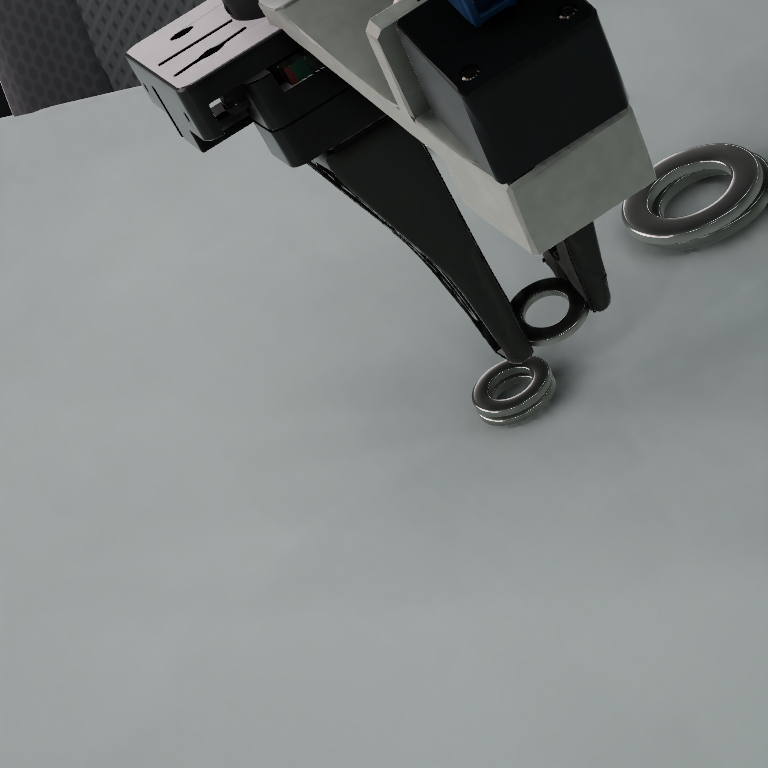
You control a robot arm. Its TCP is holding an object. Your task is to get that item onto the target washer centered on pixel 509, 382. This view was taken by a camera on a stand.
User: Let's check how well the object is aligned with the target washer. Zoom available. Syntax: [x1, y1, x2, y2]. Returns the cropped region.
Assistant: [400, 190, 730, 520]
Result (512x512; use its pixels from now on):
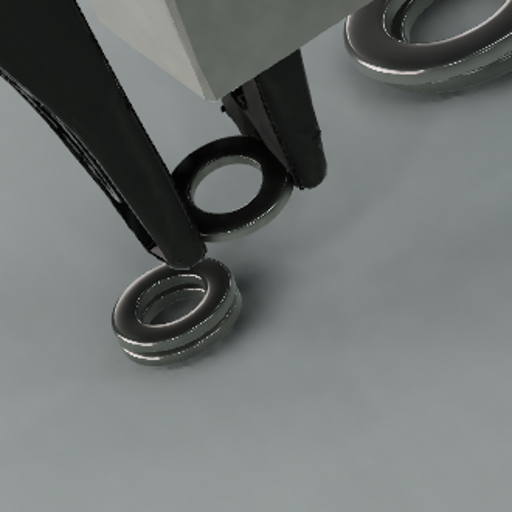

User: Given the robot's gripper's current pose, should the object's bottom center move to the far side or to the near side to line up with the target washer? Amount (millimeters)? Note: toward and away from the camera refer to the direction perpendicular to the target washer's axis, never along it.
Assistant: 6.2 mm to the far side

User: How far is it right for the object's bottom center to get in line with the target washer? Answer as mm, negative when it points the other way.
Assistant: -14.9

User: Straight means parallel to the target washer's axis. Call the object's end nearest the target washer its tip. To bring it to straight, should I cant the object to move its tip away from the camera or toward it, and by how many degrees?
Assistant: Tip toward the camera, 11°

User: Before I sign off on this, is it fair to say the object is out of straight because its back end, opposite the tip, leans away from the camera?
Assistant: No
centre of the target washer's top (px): [170, 298]
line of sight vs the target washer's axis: 56 deg
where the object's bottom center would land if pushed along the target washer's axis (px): [270, 274]
